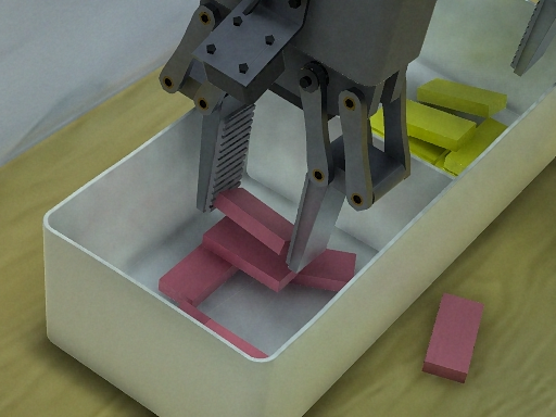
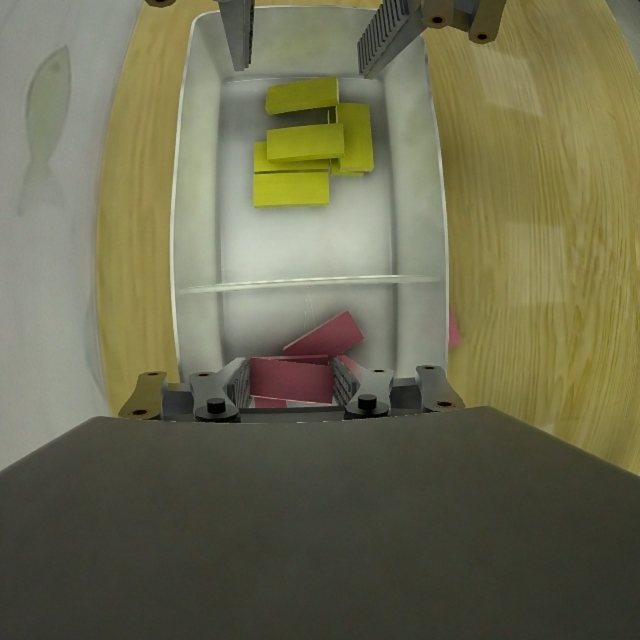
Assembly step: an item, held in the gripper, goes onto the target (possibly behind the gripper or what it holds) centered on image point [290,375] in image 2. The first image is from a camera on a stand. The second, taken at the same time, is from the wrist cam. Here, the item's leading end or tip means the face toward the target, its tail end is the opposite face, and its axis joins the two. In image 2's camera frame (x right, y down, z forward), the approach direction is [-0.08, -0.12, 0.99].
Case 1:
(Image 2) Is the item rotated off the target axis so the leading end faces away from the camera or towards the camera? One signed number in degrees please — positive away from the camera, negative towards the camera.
25
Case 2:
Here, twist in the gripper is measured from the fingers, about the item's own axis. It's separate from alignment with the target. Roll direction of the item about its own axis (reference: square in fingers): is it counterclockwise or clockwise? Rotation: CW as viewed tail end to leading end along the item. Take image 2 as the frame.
Clockwise
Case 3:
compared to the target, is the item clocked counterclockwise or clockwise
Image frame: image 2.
clockwise
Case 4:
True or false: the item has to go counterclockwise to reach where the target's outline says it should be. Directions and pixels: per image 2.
True.
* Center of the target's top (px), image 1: [253, 246]
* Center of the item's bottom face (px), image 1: [257, 227]
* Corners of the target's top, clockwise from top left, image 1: [202, 234], [229, 212], [305, 259], [279, 282]
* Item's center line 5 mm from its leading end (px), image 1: [261, 217]
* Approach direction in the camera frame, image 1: [-0.11, 0.72, 0.68]
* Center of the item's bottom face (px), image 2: [290, 382]
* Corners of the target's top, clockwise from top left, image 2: [250, 359], [328, 356], [329, 389], [252, 393]
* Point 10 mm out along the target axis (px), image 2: [290, 380]
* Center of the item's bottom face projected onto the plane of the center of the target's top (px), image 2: [291, 375]
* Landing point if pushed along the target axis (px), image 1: [254, 247]
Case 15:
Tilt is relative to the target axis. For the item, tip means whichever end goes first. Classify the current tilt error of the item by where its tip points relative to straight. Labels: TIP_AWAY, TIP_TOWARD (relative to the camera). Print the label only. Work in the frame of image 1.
TIP_TOWARD
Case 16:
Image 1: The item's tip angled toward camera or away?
toward
